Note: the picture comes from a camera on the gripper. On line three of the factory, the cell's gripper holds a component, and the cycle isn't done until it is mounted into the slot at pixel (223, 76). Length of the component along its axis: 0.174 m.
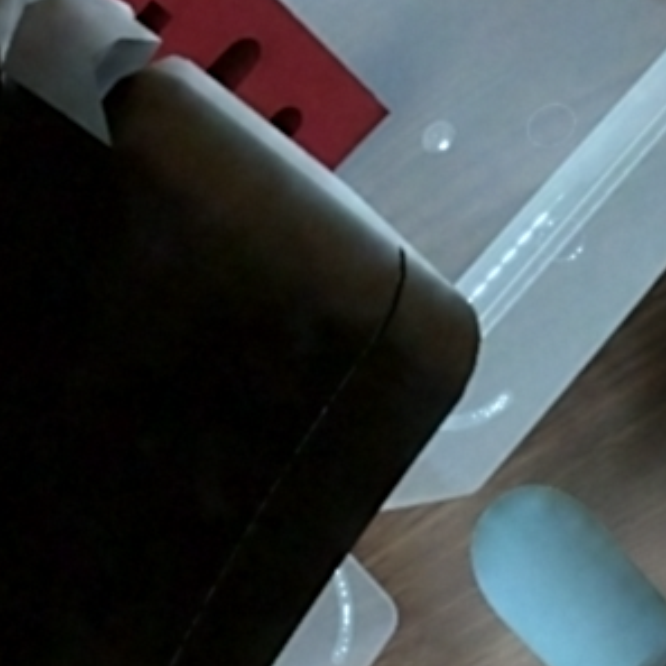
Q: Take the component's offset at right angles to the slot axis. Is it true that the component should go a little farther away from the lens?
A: Yes

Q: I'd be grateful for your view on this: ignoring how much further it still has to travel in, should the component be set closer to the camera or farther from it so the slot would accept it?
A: farther

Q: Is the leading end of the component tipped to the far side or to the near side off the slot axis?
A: far side

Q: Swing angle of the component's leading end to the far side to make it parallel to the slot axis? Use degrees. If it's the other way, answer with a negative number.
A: -5

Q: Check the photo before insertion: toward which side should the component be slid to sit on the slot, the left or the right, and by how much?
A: The right, 12.8 mm

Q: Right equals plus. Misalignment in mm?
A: -12.8 mm

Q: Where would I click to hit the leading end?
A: (492, 504)

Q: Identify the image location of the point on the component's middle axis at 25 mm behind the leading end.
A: (596, 619)

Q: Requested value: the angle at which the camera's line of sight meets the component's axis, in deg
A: 72°

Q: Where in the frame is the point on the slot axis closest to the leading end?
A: (556, 462)

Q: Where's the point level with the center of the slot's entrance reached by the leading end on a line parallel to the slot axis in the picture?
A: (172, 88)

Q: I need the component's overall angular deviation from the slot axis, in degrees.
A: 5°
